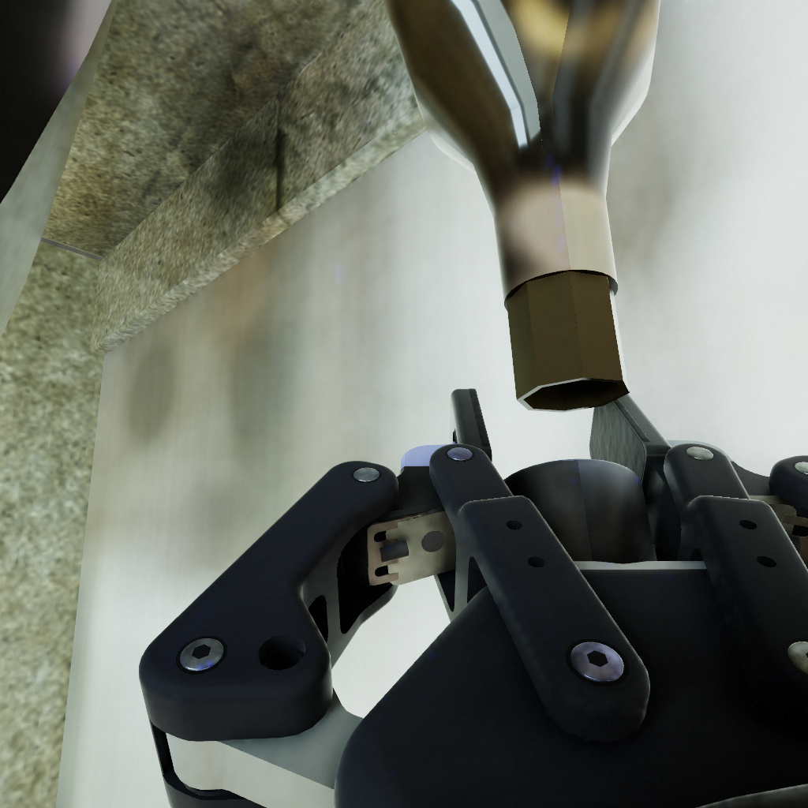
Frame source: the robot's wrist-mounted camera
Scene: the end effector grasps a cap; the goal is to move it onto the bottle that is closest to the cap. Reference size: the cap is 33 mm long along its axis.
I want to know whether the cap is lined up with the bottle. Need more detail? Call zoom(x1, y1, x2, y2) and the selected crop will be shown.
zoom(350, 270, 680, 600)
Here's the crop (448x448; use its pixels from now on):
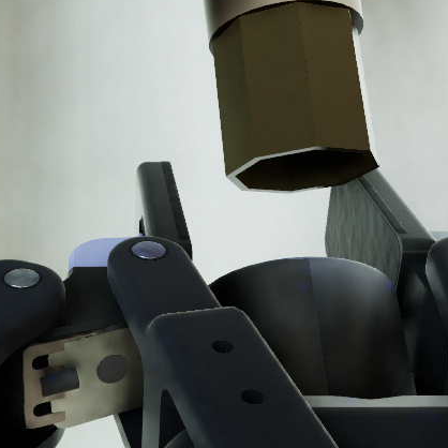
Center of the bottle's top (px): (302, 172)
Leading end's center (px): (292, 294)
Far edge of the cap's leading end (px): (297, 328)
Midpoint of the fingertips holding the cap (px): (247, 201)
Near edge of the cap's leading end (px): (285, 253)
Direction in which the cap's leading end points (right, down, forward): [0.01, -0.86, 0.51]
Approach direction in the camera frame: [-0.04, -0.95, 0.30]
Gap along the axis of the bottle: 21 mm
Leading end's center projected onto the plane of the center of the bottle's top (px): (277, 168)
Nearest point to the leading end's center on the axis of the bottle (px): (318, 296)
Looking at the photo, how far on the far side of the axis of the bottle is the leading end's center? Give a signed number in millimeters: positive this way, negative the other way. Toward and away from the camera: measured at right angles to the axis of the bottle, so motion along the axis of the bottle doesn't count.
-4
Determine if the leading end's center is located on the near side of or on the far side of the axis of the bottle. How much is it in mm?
4 mm to the near side
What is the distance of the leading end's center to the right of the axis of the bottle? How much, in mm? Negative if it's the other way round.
-4
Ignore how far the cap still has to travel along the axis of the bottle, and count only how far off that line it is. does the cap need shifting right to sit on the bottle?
yes
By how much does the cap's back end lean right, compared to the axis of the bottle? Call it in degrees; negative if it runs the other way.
1
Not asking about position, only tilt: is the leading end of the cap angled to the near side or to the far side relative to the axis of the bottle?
Far side
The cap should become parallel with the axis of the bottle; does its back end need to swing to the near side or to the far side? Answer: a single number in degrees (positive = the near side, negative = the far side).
-13
